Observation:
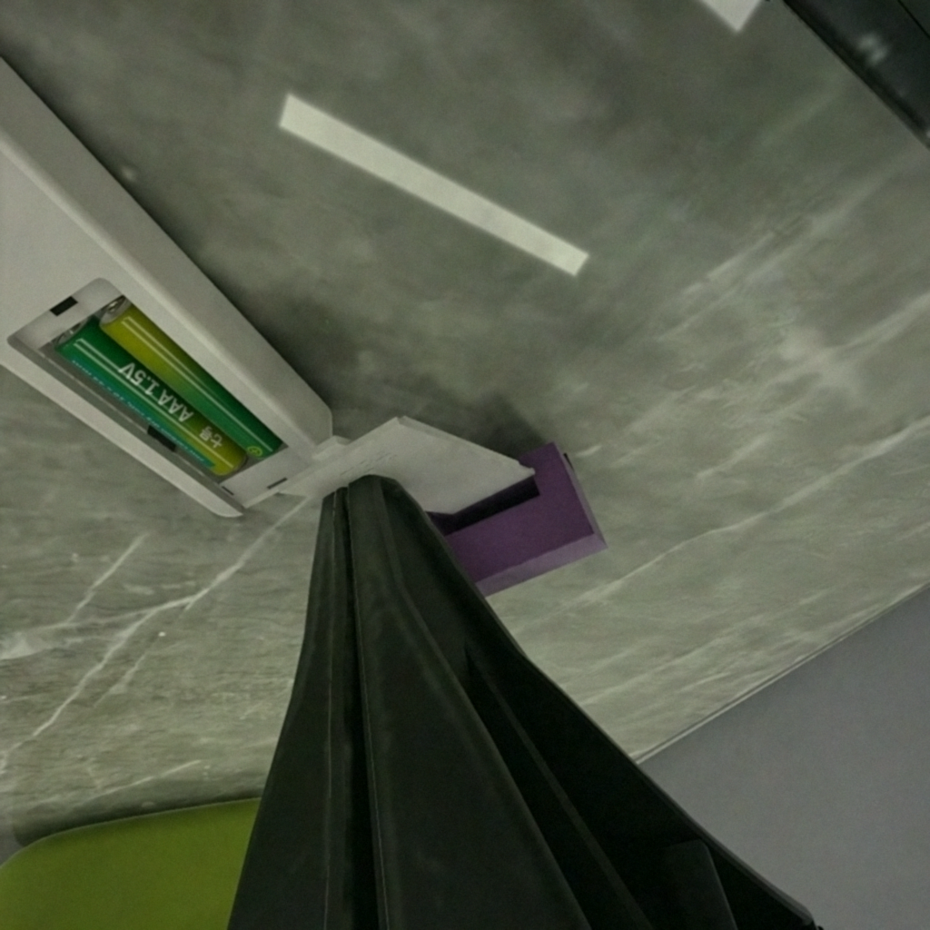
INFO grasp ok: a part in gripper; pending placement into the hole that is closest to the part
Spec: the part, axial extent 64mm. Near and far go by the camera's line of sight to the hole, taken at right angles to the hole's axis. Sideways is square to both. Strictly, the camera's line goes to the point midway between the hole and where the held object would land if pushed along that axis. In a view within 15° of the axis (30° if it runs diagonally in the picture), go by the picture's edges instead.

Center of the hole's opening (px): (483, 505)
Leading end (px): (493, 491)
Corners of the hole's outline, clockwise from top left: (430, 514), (530, 469), (540, 495), (438, 539)
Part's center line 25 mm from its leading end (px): (446, 481)
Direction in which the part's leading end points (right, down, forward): [0.43, 0.13, 0.89]
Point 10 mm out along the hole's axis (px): (471, 498)
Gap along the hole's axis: 1.7 mm
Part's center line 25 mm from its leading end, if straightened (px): (459, 469)

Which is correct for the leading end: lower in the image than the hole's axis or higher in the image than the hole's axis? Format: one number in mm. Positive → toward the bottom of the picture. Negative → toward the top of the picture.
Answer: -4.0

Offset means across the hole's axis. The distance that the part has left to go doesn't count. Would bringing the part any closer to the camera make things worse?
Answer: Yes

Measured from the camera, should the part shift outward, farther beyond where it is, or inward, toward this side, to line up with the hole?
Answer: Outward

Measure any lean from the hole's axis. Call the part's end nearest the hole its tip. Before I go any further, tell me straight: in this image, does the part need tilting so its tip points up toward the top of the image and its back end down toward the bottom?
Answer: No

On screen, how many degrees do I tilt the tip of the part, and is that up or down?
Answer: 8°, down

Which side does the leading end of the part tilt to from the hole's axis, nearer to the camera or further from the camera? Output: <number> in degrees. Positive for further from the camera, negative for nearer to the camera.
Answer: -3

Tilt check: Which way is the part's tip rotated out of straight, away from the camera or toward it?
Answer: The tip is rotated 3° toward the camera.
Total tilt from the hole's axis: 8 deg
